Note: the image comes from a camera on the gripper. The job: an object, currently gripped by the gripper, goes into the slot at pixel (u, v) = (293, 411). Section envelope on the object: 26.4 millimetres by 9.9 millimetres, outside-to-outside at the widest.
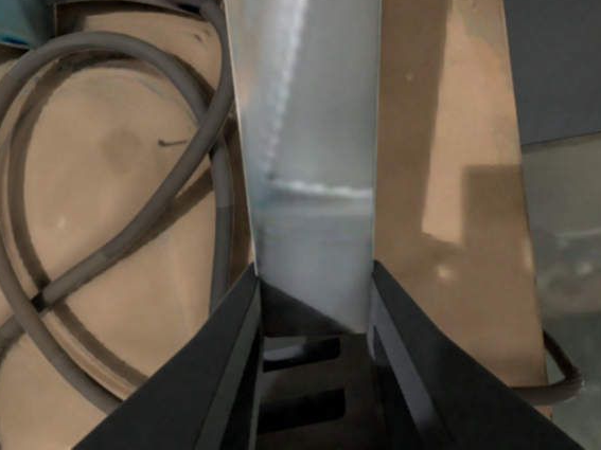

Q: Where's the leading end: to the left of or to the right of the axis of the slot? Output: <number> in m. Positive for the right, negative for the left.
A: 0.011
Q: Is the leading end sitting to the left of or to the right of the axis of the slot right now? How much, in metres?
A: right, 0.011 m
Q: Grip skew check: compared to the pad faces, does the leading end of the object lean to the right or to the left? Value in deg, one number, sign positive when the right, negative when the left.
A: 2
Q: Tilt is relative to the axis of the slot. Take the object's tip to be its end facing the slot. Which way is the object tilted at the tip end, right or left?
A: Left
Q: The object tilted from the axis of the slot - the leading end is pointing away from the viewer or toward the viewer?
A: away
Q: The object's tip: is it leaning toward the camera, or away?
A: away
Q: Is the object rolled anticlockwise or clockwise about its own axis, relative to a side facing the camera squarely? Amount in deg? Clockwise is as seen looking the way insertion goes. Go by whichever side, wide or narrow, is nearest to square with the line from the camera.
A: 0°
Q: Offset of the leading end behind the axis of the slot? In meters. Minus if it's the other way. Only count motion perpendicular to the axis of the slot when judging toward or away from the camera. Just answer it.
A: -0.002
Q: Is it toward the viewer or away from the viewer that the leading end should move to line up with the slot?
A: away
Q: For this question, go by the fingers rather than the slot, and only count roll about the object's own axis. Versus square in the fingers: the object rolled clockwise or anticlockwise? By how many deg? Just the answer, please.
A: anticlockwise, 1°
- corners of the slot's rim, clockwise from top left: [245, 406], [344, 387], [346, 417], [237, 438]
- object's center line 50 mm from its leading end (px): [308, 132]
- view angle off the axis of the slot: 53°
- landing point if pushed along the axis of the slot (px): [336, 403]
